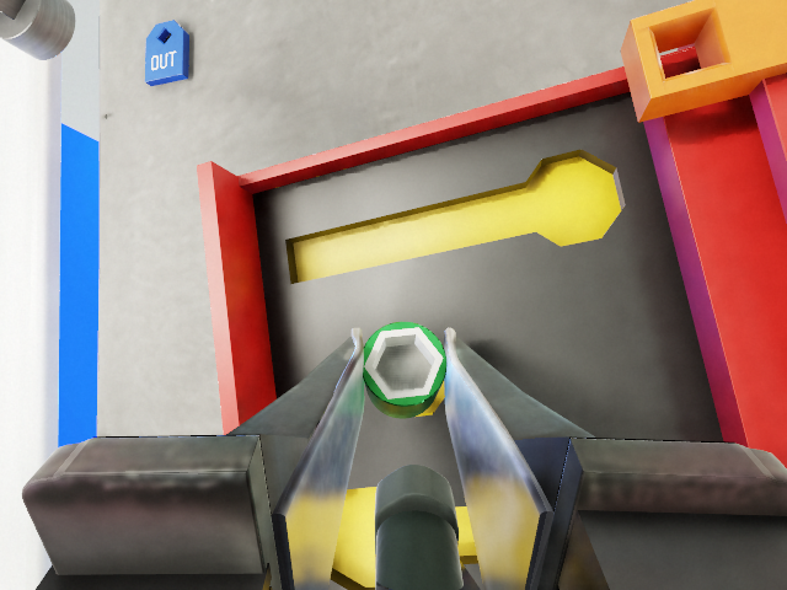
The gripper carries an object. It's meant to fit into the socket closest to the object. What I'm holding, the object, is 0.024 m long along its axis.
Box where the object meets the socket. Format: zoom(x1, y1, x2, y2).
zoom(330, 300, 470, 440)
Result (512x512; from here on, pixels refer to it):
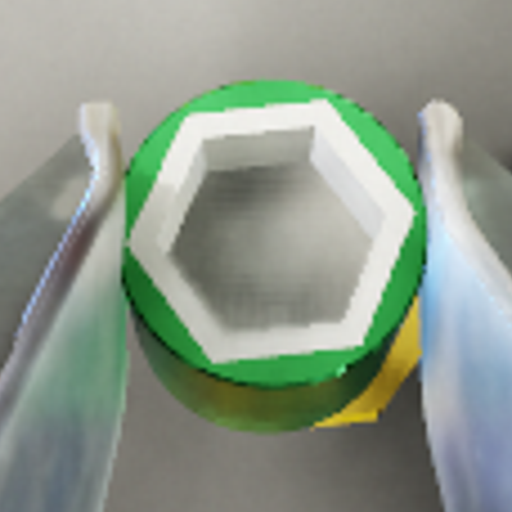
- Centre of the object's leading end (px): (265, 297)
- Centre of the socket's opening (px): (295, 285)
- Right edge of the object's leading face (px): (399, 307)
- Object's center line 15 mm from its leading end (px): (268, 256)
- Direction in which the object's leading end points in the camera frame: [0.00, 0.37, 0.93]
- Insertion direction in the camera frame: [0.26, 0.10, 0.96]
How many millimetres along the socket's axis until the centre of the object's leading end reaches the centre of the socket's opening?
Unclear from nearly end-on: roughly 0 to 11 mm. A look from the side would help.
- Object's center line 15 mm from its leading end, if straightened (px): (216, 312)
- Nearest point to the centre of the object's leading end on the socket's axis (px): (273, 292)
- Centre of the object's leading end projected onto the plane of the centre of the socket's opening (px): (288, 290)
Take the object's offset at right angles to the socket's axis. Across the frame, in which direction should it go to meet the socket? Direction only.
right
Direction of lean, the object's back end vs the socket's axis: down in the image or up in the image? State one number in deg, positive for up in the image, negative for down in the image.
16
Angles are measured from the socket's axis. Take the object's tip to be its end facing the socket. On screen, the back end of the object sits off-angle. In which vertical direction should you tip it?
Down
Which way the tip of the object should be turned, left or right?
It should be turned to the right.
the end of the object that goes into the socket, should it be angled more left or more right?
right
